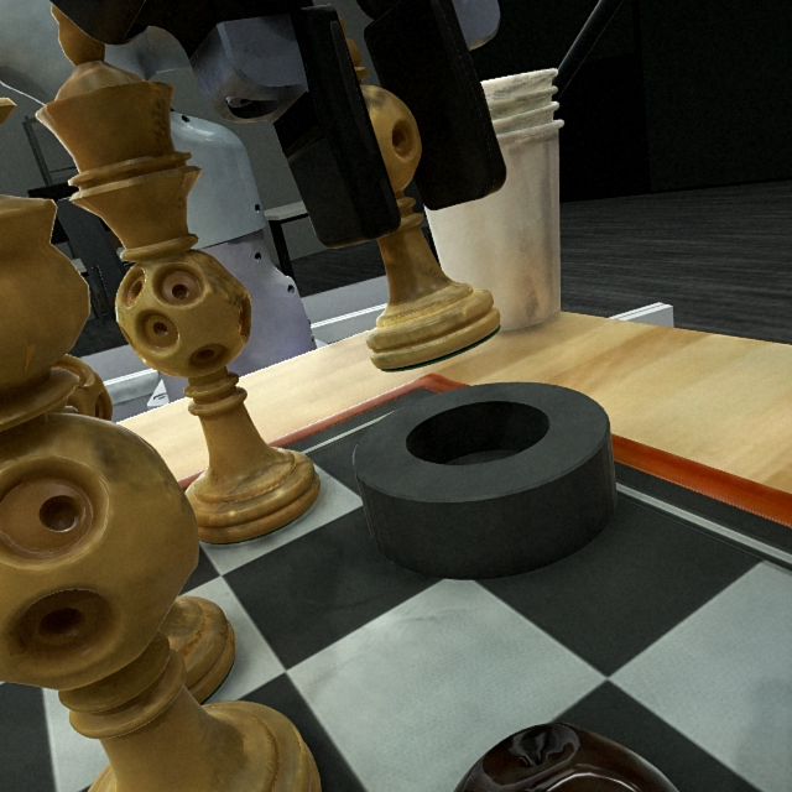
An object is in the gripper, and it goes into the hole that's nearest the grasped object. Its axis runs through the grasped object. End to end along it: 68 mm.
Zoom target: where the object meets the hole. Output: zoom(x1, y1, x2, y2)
zoom(200, 120, 640, 560)
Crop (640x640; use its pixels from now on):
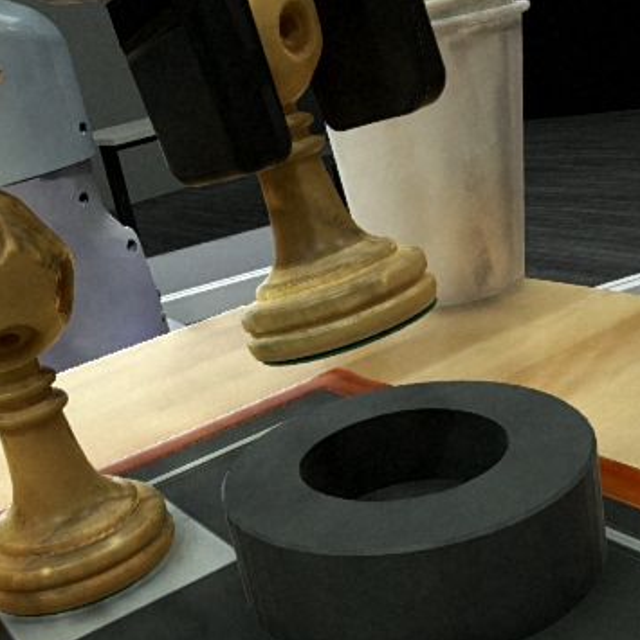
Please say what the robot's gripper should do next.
Swing the object's top 8° to the right and 5° nearer to the camera, pivoting on its lower end. Move the object 5 mm to the right and 2 mm further from the camera. Then slide it straight in.
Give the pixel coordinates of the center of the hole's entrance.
[402, 452]
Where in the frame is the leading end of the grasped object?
[345, 329]
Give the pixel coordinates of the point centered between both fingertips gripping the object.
[311, 136]
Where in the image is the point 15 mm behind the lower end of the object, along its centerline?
[311, 233]
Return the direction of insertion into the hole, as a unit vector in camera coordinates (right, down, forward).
[0.20, 0.91, 0.36]
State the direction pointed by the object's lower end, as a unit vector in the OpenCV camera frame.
[0.34, 0.90, 0.26]
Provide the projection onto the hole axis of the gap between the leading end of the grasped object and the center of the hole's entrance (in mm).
22
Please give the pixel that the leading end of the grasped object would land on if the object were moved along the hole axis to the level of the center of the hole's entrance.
[371, 462]
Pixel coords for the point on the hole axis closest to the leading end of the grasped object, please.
[378, 319]
